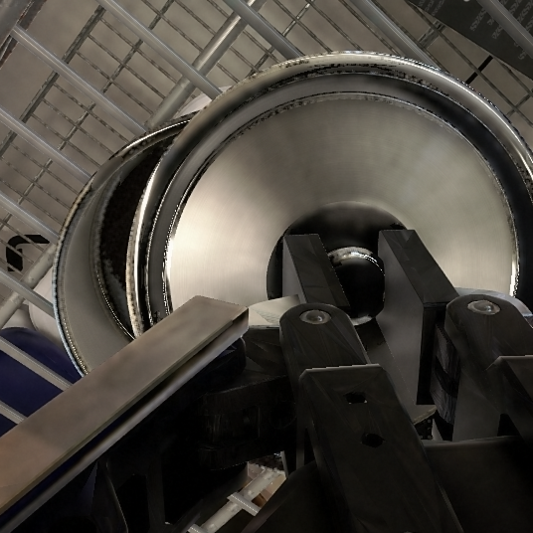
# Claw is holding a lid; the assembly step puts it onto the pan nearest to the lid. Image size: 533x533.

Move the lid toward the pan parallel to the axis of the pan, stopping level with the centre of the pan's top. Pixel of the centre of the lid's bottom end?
(335, 257)
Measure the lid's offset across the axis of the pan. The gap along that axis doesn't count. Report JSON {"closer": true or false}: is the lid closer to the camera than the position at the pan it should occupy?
{"closer": true}
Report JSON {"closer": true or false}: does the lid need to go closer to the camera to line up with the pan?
{"closer": false}
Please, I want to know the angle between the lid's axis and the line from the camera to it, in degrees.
15.6
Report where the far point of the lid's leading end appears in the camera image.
(372, 444)
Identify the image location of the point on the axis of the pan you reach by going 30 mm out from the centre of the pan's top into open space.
(251, 370)
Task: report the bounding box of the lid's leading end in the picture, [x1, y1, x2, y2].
[156, 84, 522, 448]
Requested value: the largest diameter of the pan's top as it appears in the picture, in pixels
392
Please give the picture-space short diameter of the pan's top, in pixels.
346
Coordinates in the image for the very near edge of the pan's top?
(206, 112)
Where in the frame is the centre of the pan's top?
(246, 305)
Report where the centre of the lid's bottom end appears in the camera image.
(341, 277)
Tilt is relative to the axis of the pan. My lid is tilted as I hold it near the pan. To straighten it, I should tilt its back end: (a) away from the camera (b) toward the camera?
a
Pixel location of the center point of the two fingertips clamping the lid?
(346, 275)
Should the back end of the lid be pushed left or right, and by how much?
Left, 5.4°
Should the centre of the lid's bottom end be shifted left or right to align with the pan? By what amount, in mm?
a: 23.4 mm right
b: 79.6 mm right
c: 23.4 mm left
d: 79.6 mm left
c
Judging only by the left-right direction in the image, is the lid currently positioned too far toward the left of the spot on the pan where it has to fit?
No
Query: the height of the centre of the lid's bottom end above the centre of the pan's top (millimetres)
11.0
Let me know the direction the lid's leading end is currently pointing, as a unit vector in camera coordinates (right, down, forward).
[-0.04, -0.24, 0.97]
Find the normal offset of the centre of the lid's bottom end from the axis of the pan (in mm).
25.1
